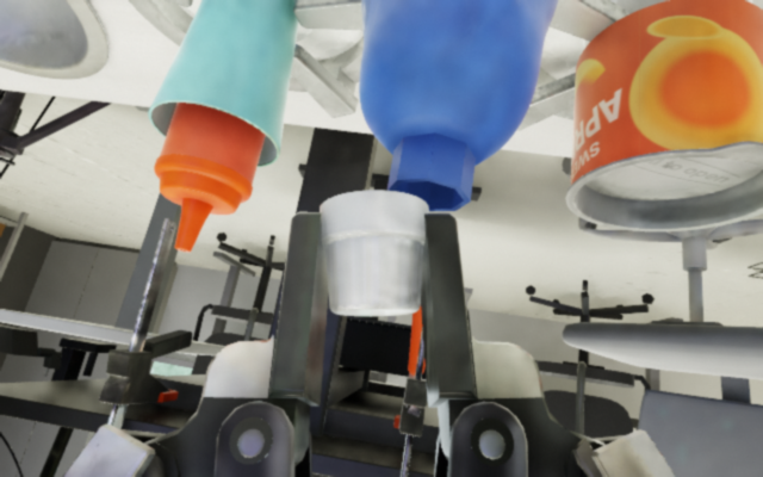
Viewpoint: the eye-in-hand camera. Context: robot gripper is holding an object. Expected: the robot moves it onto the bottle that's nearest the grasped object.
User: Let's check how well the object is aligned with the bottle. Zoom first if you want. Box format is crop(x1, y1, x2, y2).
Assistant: crop(230, 120, 570, 460)
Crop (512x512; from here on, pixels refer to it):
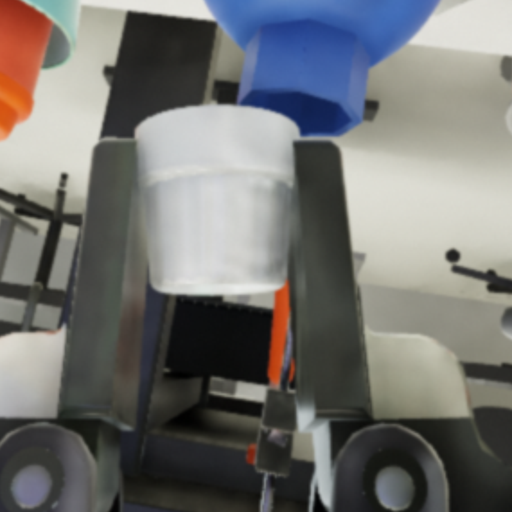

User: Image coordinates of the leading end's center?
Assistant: [217, 132]

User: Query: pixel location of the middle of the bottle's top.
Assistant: [298, 115]

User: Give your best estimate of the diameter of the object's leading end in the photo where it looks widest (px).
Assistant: 164 px

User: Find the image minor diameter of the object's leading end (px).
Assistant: 54 px

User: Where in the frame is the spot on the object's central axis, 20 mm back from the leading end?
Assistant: [217, 265]

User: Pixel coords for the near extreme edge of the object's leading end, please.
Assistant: [217, 102]

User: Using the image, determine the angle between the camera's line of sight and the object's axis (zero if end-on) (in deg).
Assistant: 71 deg

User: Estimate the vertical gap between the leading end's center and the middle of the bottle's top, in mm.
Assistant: 6 mm

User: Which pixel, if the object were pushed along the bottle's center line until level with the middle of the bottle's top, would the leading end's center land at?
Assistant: [223, 97]

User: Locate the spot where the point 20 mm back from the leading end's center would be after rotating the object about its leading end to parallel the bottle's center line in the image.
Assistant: [193, 262]

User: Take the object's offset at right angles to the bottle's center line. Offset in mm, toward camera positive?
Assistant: 2 mm

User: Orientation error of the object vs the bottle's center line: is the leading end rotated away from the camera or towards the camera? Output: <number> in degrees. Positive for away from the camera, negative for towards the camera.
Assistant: -1

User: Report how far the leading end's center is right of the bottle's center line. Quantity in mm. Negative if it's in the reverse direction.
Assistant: -12

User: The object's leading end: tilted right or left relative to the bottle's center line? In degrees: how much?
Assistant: Left, 10 deg

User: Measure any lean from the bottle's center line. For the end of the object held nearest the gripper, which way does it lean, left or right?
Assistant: right
